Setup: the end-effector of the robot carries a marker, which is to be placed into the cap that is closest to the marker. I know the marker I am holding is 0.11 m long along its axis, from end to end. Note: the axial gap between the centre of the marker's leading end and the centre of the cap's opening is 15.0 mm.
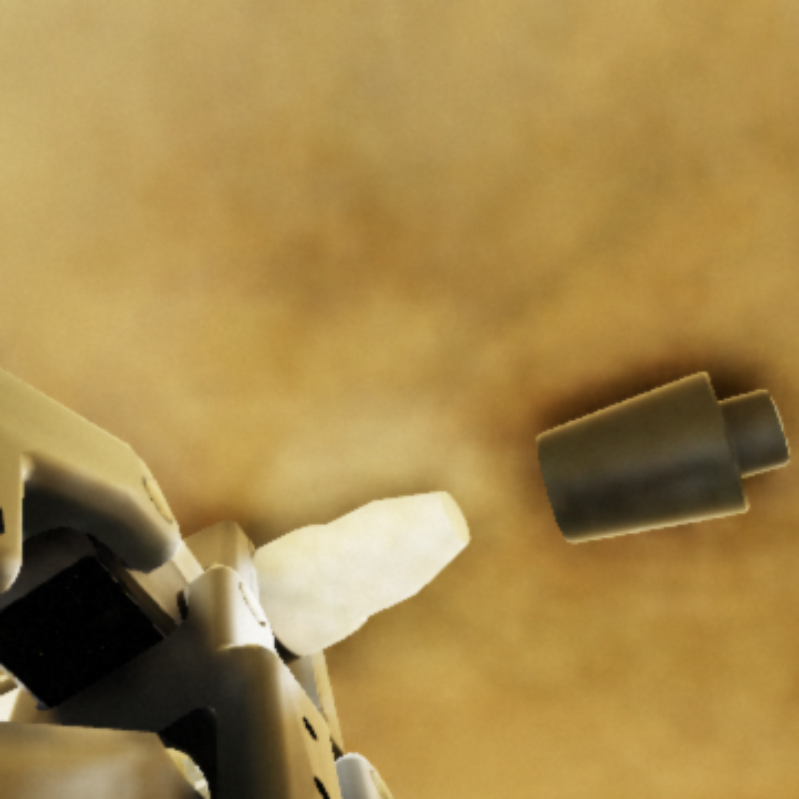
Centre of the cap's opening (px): (555, 488)
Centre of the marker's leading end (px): (455, 517)
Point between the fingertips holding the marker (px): (217, 618)
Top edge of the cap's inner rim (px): (540, 435)
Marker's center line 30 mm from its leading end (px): (278, 604)
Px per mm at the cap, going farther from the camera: 1.0
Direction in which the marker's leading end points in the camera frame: [0.86, -0.46, -0.22]
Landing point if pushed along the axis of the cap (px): (558, 488)

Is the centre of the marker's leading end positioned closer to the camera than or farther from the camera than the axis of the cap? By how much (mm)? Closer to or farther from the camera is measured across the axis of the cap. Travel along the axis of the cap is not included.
Can't tell exactly from this view: somewhere between 6.0 mm closer and 4.0 mm farther. A closer look or another angle would help.

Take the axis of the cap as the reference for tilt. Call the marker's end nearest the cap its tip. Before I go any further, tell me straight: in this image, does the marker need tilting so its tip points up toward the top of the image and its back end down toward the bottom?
No

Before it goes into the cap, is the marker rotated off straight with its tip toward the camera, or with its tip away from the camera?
It's rotated with its tip toward the camera.
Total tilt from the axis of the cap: 10 degrees
